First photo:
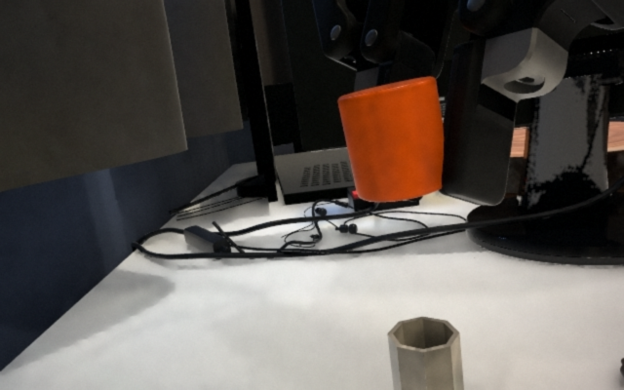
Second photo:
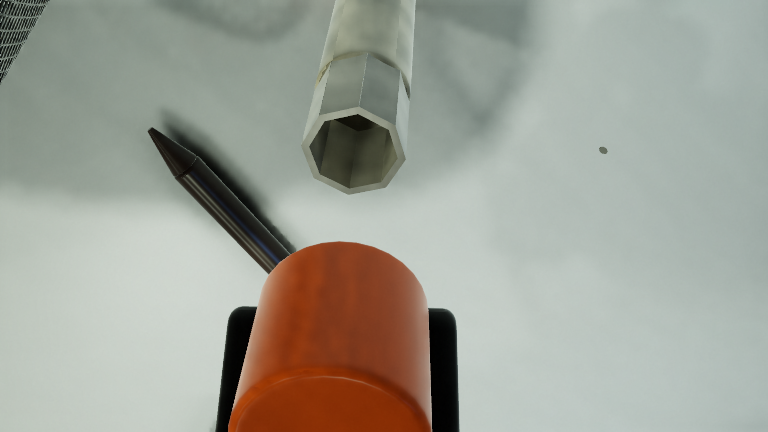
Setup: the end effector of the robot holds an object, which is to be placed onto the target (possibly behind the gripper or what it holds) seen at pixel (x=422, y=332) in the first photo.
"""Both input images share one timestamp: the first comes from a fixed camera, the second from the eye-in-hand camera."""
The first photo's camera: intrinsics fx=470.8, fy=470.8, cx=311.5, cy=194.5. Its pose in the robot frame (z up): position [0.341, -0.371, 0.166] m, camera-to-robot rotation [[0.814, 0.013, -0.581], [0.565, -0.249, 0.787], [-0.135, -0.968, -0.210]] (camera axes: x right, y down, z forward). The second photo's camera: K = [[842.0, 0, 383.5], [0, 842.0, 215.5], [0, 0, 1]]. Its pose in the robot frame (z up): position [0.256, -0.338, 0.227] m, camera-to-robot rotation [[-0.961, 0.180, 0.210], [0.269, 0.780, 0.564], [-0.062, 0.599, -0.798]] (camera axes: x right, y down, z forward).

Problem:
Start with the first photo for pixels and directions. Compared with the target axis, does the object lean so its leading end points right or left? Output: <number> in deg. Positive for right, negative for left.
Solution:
+5
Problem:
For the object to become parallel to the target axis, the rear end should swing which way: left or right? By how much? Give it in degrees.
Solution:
5° right
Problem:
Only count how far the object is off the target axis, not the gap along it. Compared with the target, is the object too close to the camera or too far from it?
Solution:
Too far
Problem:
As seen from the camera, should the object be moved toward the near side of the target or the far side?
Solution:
near
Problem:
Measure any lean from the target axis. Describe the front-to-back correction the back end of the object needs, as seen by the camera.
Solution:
Leaning away from the camera
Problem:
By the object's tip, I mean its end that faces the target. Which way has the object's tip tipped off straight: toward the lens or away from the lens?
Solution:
Away from the lens, by 2°.
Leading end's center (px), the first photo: [403, 188]
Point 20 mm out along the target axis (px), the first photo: [416, 264]
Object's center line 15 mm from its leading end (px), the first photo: [393, 131]
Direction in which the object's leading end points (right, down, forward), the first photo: [0.22, 0.95, 0.23]
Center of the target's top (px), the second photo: [353, 152]
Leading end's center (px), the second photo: [344, 307]
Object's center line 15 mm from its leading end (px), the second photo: [336, 379]
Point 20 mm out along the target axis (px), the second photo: [342, 218]
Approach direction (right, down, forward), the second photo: [0.06, -0.60, 0.80]
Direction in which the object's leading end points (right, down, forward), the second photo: [0.03, -0.53, 0.85]
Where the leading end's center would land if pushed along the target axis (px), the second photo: [366, 155]
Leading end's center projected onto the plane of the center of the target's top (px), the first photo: [417, 329]
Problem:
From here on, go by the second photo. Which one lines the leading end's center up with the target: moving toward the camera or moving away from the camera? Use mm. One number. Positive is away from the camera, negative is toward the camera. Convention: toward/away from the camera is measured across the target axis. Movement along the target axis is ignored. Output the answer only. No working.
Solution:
0
